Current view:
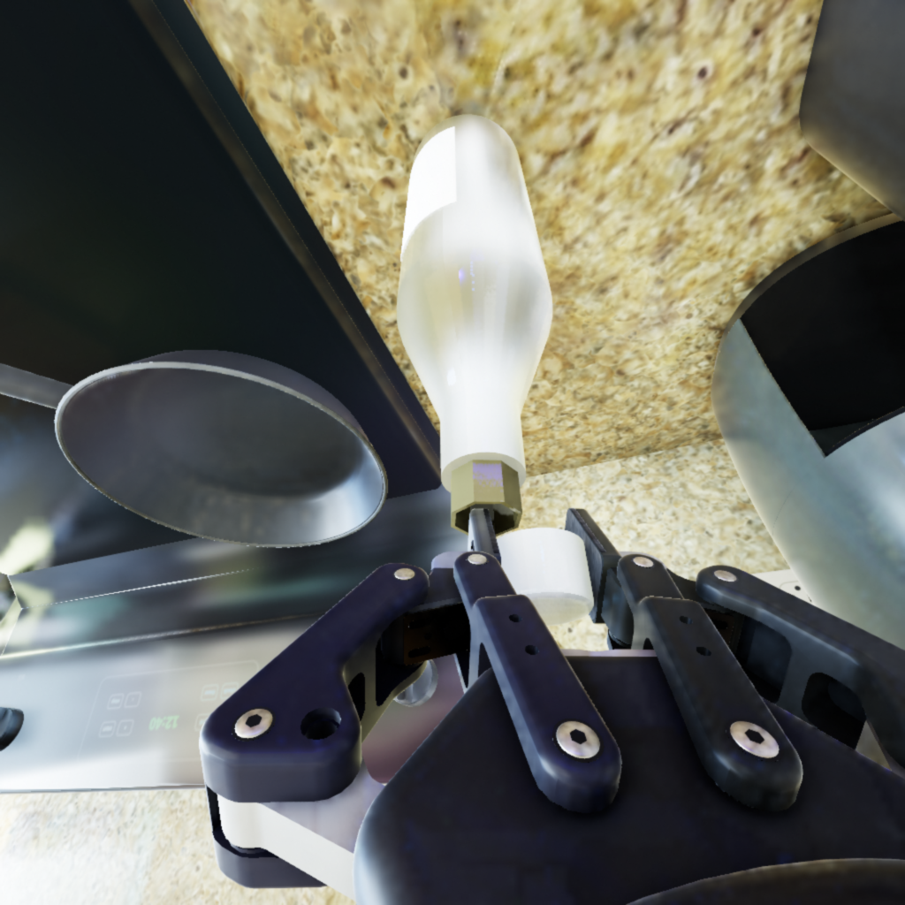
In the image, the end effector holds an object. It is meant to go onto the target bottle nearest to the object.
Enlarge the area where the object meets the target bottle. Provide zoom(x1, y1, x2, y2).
zoom(430, 420, 670, 660)
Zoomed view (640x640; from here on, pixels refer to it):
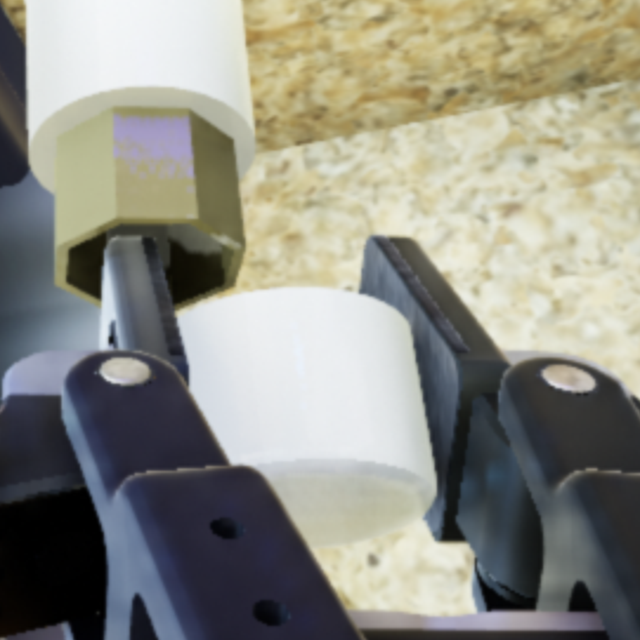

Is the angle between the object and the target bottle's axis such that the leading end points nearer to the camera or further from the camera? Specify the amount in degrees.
1° nearer

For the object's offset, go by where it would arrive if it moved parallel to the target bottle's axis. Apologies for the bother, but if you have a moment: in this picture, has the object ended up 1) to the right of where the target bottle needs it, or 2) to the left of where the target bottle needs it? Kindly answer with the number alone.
1

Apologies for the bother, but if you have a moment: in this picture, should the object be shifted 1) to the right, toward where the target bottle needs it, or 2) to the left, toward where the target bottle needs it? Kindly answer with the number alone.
2

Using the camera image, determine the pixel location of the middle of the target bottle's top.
(148, 267)

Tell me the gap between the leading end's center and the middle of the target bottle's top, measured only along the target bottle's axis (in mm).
12.0

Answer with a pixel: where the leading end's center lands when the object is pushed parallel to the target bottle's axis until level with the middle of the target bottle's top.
(269, 261)

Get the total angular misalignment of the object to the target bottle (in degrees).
1
